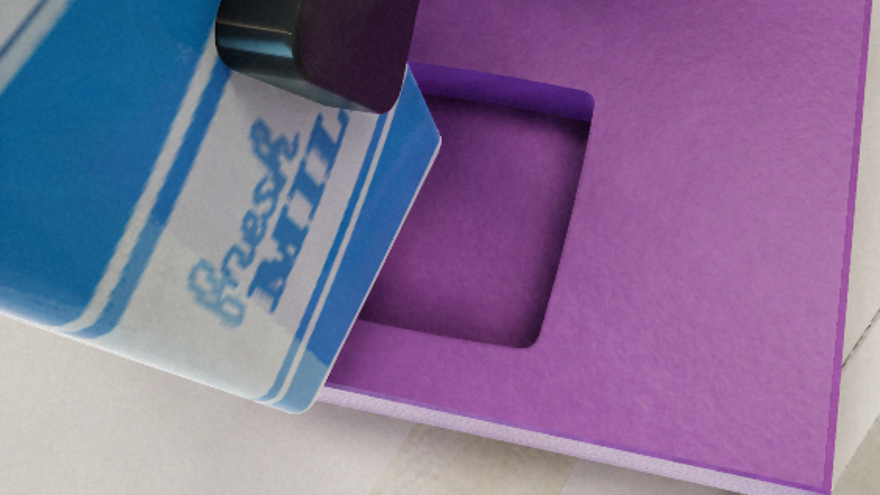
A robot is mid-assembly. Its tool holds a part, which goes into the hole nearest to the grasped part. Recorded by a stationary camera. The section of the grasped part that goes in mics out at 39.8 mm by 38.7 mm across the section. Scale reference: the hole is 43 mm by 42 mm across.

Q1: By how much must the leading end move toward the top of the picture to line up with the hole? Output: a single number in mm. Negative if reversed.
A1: 11

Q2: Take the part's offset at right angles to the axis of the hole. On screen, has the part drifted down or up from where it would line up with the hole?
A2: Down

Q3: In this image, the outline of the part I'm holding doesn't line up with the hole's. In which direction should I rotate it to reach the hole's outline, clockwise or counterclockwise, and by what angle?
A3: Counterclockwise, 8°.

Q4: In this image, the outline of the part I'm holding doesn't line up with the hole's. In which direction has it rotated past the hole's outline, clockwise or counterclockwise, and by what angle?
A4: Clockwise, 8°.

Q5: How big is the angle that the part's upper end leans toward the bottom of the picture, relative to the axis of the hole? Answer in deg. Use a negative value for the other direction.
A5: 1

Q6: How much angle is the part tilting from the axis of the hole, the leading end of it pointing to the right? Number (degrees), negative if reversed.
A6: -1

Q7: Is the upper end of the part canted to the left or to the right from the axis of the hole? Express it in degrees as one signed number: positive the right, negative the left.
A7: 1

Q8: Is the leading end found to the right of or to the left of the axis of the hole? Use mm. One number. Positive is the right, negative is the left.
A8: -19

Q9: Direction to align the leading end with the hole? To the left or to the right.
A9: Right

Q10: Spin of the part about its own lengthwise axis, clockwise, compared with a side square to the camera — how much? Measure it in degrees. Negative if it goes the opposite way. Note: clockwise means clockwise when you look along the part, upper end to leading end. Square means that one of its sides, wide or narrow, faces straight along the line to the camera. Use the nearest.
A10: -17

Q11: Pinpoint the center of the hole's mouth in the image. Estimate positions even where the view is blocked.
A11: (438, 189)

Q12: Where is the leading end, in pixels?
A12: (254, 223)

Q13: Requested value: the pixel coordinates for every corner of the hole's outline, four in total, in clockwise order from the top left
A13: (355, 52), (601, 90), (537, 356), (258, 299)

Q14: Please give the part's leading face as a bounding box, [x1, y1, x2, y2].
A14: [44, 61, 448, 420]

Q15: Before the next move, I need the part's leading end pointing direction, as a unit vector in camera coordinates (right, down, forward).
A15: [0.03, 0.42, 0.91]

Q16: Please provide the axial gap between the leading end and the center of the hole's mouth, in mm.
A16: 17

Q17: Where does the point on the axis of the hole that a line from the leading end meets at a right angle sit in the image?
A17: (410, 141)

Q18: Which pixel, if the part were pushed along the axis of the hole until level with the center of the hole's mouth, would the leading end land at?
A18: (302, 263)
